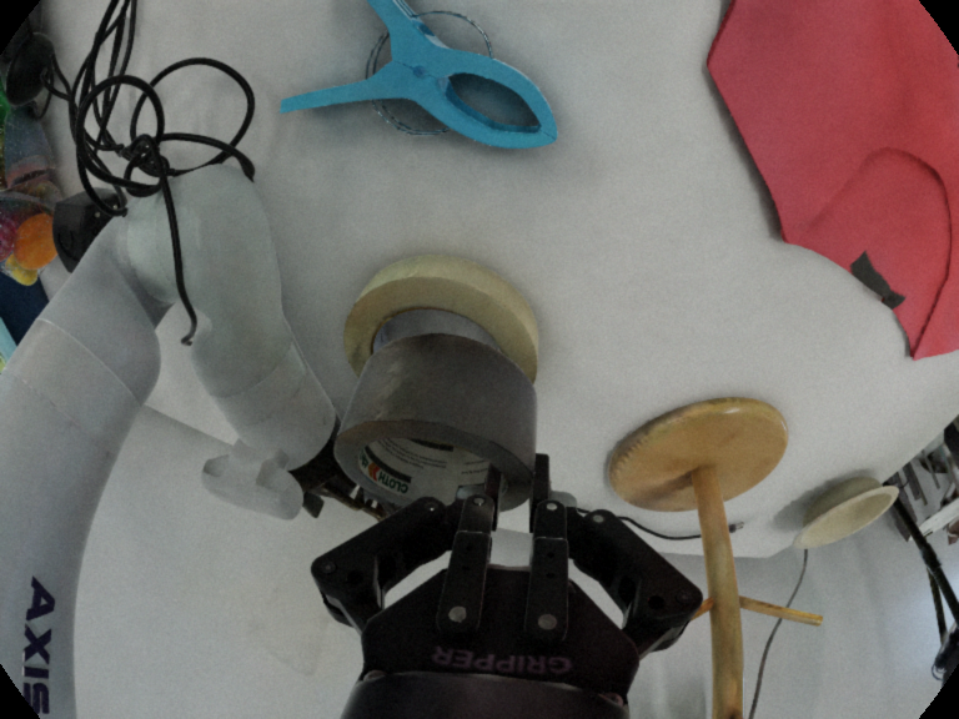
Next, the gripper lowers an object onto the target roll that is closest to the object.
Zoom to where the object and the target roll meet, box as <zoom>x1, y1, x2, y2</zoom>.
<zoom>270, 130, 660, 520</zoom>
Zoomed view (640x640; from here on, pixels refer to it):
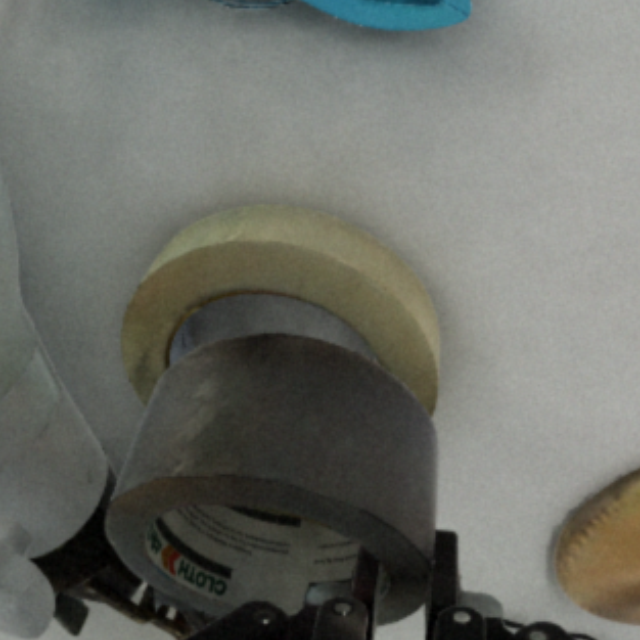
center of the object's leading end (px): [291, 441]
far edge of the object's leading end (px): [268, 512]
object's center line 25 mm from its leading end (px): [278, 501]
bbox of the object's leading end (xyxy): [151, 332, 438, 519]
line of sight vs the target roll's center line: 45.8°
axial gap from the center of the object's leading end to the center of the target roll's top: 15.9 mm
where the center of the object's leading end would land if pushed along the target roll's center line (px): [300, 409]
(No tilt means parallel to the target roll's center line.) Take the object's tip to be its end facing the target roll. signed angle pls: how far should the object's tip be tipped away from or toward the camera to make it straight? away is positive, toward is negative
+3.1°
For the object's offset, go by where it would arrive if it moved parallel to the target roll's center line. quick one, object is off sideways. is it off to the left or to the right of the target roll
to the right
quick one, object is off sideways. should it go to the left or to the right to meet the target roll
to the left
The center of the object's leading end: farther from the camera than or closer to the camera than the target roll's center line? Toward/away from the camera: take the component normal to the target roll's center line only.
farther
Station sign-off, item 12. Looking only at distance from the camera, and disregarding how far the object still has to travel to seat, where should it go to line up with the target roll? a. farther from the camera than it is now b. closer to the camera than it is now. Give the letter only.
b
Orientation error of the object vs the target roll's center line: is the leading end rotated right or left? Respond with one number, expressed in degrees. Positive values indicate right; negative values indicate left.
-2.1
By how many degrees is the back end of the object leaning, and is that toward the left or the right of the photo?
2.1°, toward the right.
